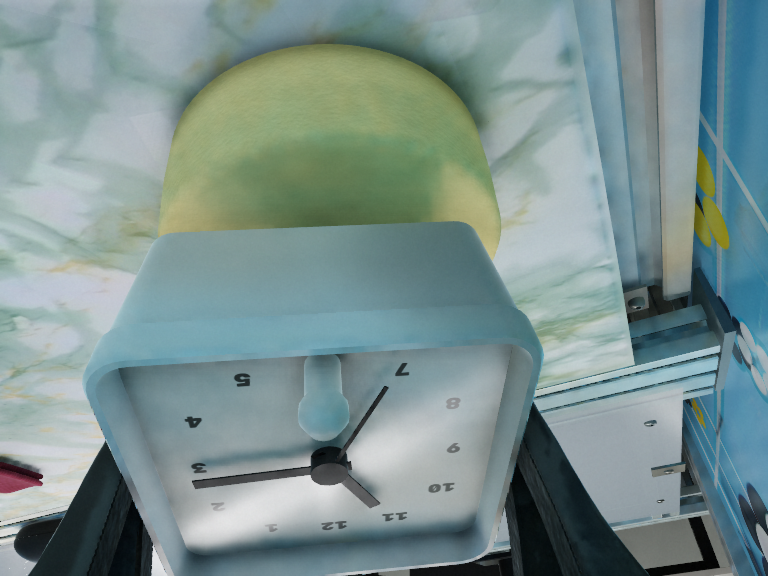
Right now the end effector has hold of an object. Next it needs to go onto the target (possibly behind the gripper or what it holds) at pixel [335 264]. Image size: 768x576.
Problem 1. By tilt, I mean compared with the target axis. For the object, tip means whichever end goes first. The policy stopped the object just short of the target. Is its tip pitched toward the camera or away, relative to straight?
Its tip is pitched away from the camera.

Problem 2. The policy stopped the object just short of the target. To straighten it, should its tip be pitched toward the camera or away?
Its tip should be pitched toward the camera.

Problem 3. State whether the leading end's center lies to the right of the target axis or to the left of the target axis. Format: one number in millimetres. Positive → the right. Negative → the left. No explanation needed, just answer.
-4.2

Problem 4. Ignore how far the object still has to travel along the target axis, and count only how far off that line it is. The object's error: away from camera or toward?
Toward the camera.

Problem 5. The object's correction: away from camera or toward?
Away from the camera.

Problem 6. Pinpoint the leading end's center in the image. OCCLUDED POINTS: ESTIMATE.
(325, 345)

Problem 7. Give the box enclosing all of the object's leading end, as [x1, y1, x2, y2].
[144, 216, 481, 444]

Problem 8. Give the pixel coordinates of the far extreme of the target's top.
(338, 342)

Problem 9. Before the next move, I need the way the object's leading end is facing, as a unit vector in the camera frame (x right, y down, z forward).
[-0.11, -0.61, 0.79]

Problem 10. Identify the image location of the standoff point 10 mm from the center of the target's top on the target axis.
(337, 292)

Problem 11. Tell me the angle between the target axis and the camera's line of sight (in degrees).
54°

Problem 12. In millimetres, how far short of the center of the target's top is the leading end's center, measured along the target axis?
29.1 mm

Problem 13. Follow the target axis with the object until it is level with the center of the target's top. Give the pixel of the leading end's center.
(321, 258)

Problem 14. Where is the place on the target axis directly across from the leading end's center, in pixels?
(340, 350)
